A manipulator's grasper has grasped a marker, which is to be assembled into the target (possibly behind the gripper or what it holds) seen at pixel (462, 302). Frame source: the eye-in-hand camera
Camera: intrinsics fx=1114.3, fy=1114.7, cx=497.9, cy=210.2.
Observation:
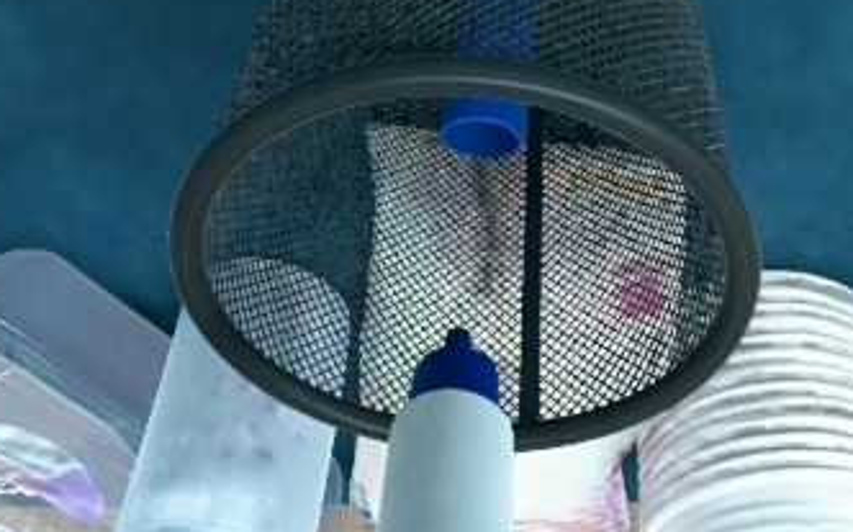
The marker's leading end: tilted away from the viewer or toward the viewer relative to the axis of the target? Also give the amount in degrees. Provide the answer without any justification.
away, 17.1°

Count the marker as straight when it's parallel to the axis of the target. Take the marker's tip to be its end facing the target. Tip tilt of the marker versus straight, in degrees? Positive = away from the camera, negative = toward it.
+17.1°

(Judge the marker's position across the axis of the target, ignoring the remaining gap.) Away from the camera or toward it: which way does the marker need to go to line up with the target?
toward

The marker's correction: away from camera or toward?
Toward the camera.
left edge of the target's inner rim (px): [193, 279]
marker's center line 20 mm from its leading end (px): [452, 420]
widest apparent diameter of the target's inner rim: 542 px
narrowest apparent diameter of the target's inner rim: 344 px
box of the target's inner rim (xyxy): [192, 98, 732, 446]
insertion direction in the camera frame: [0.04, -0.72, 0.69]
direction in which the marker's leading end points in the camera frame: [0.01, -0.49, 0.87]
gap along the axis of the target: 3.2 mm
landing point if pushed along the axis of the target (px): [460, 319]
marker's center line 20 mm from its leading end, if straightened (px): [449, 448]
